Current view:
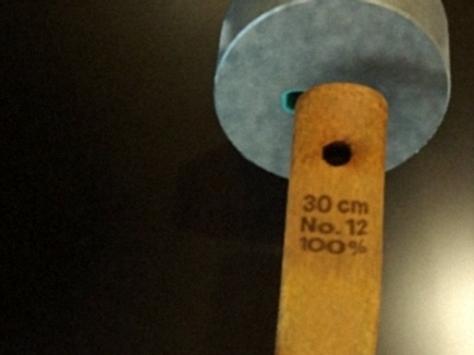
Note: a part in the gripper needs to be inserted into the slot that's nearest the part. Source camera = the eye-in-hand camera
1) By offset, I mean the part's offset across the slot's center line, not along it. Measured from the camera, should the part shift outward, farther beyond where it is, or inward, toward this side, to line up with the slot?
Outward
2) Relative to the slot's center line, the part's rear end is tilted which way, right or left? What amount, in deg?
Left, 0.9°
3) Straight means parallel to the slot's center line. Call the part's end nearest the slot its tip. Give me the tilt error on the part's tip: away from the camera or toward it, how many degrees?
Toward the camera, 7.1°
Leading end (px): (341, 92)
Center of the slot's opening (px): (329, 103)
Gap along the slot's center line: 8.8 mm
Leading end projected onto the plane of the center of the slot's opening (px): (342, 67)
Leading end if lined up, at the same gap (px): (328, 128)
